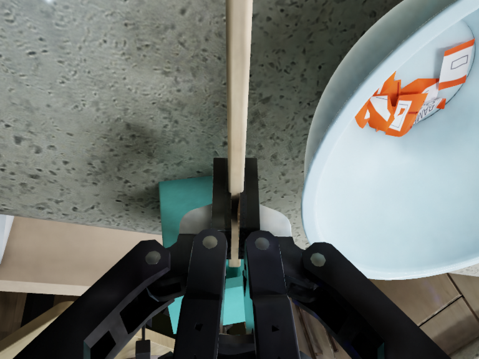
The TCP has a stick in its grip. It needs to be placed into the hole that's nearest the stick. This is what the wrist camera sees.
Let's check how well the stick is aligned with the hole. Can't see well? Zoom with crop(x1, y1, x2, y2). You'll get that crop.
crop(200, 200, 300, 300)
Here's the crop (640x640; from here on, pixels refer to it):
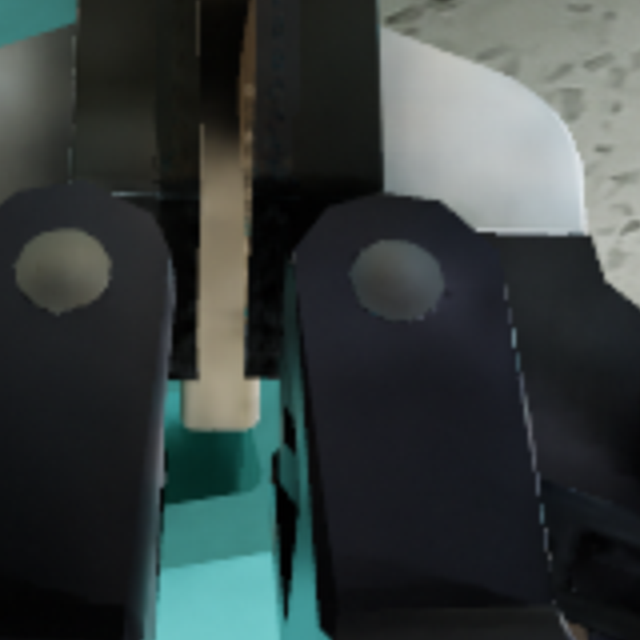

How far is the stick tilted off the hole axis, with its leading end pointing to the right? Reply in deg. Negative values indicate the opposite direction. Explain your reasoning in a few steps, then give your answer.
Leading end at (219, 396)
30 mm back along its center line: (222, 200)
If it were straight, that would be at (225, 158)
The difference has a component of 2.0 px to the left
At about 13.98 px/mm, that's 2.0 / 13.98 = 0.1 mm
Its rear end leans asin(0.1 / 30) = 0° that way
Final answer: 0

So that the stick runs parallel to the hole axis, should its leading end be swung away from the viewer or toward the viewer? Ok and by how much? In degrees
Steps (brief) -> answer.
If it were straight, the stick would be seen about 34° from end-on
It's seen about 27° from end-on
Its rear end leans 34 - 27 = 7° toward the viewer, so its leading end points away from the viewer
Final answer: Toward, 7°

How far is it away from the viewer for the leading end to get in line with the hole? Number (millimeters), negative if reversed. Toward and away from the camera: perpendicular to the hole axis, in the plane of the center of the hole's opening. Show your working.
Leading end at (219, 396), hole at (191, 444)
Gap along the axis ≈ 9.3 mm
Pushed straight in, it lands at (217, 460)
Its miss has a component of 15.7 px toward the viewer
Scale that way ≈ 10.38 px/mm
Offset = 15.7 / 10.38 = 1.5 mm
Final answer: 1.5

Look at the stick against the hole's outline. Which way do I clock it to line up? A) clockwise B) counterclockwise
B

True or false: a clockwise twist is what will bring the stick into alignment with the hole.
False
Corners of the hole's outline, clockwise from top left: (119, 400), (241, 382), (265, 489), (139, 509)
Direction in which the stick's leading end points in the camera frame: [-0.02, 0.63, 0.78]
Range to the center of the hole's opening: 21.5 cm
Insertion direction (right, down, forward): [-0.03, 0.72, 0.70]
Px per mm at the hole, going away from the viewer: 10.3
